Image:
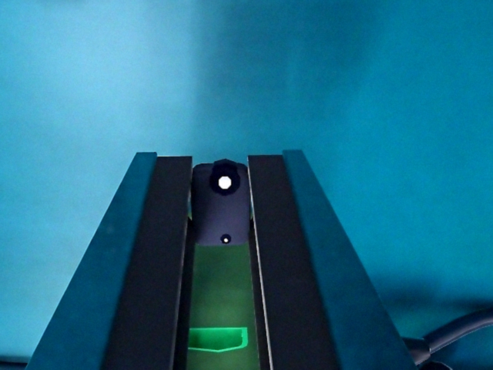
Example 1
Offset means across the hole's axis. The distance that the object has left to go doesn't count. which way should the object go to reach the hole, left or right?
left
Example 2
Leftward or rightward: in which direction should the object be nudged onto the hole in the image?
Leftward
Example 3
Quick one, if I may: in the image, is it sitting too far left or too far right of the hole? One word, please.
right
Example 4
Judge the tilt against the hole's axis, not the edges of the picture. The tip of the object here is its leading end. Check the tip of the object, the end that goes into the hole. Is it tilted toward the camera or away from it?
Toward the camera
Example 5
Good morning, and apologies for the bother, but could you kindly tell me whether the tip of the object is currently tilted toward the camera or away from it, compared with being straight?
Toward
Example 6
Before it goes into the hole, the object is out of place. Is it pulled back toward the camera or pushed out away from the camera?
Pushed out
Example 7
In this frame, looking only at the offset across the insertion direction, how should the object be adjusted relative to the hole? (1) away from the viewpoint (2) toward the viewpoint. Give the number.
2
